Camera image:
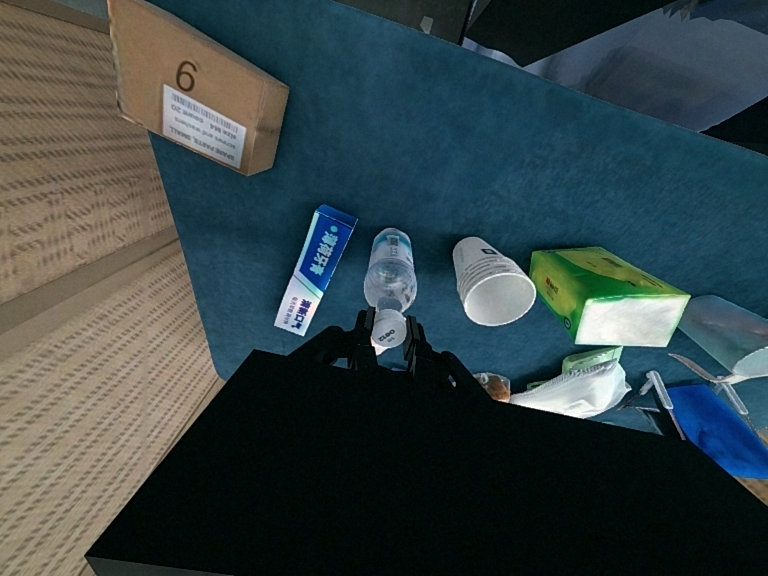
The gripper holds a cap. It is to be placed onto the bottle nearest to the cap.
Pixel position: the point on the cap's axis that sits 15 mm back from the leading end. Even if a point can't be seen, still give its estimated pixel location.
(388, 333)

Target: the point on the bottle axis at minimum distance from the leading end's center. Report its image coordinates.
(388, 323)

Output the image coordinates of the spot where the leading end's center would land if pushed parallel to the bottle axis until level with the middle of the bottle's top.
(388, 316)

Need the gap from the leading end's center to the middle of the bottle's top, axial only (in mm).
8.6 mm

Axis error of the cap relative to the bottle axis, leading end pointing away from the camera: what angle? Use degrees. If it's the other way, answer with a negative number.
11

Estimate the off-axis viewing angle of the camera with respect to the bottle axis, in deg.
43°

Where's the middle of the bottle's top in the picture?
(389, 316)

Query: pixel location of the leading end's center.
(388, 323)

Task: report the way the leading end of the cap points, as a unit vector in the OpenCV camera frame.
[0.02, -0.41, 0.91]
